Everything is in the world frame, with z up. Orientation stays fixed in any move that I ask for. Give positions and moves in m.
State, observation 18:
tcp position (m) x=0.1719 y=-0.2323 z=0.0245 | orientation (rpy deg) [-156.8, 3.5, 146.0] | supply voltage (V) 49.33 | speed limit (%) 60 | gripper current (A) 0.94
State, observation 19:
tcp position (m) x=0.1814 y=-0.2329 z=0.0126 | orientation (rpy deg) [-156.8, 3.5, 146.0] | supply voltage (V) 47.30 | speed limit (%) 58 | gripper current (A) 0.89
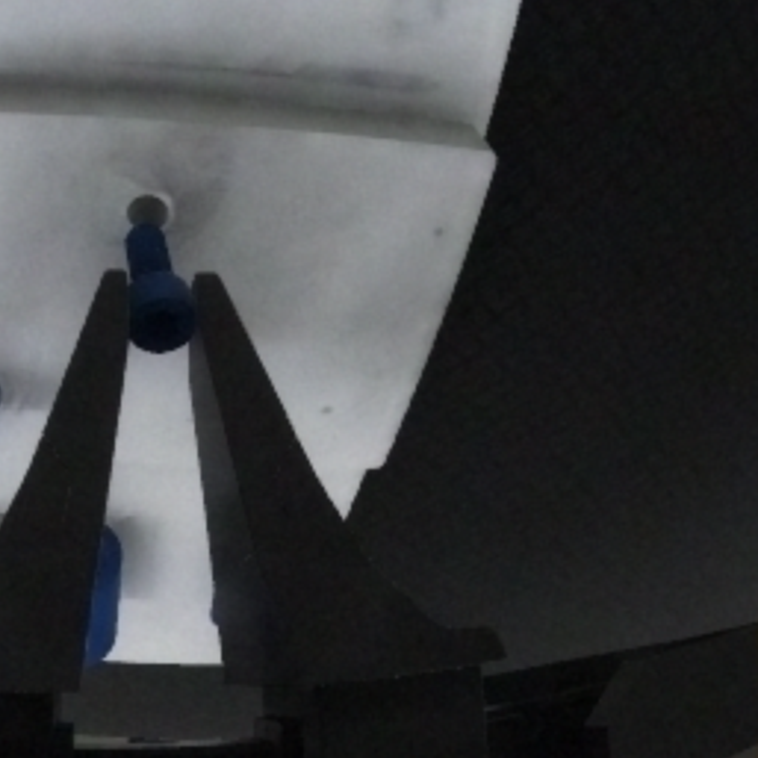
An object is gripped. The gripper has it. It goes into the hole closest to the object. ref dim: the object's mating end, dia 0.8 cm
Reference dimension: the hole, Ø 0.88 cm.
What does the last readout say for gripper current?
0.89 A
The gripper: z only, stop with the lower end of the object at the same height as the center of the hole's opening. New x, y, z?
x=0.1814 y=-0.2329 z=-0.0003
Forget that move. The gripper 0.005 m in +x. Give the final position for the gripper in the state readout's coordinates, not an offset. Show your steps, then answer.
Now at x=0.1814 y=-0.2329 z=0.0126
Move by x=0.0050 y=0.0000 z=0.0000
x: 0.1814 + 0.0050 = 0.1864
y: -0.2329 + 0.0000 = -0.2329
z: 0.0126 + 0.0000 = 0.0126
Final answer: x=0.1864 y=-0.2329 z=0.0126
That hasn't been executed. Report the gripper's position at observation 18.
x=0.1719 y=-0.2323 z=0.0245
